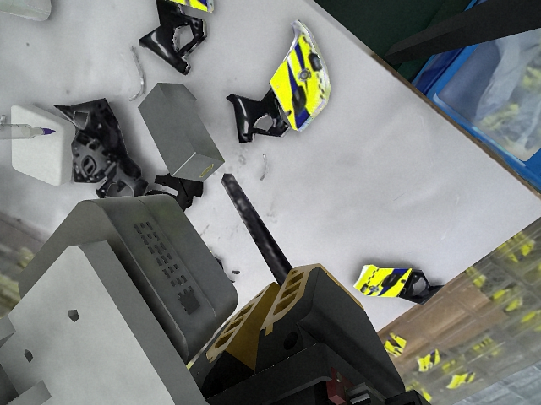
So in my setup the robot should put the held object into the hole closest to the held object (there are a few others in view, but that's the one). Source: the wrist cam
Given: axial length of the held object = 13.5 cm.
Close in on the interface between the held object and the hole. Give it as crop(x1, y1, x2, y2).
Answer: crop(170, 130, 270, 230)
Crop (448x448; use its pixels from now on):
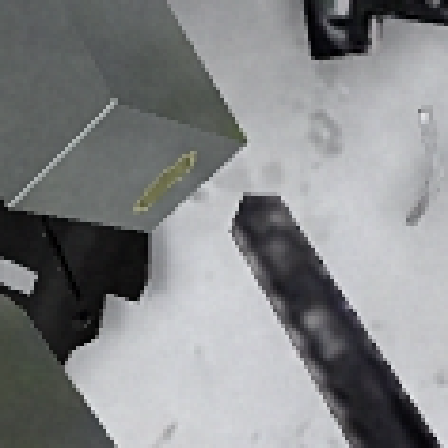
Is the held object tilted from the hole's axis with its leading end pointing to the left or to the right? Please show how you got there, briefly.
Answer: Leading end at (241, 196)
30 mm back along its center line: (334, 347)
If it were straight, that would be at (329, 349)
The difference has a component of 5.8 px to the right
At about 6.57 px/mm, that's 5.8 / 6.57 = 0.9 mm
Its tail end leans asin(0.9 / 30) = 2° that way, so its leading end points to the left
=> left
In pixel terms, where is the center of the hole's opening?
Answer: (165, 182)
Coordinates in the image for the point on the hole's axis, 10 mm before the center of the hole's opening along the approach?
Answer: (192, 231)
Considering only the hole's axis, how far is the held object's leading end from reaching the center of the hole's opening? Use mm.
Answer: 7.9 mm
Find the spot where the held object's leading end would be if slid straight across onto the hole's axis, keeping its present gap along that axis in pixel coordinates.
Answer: (186, 221)
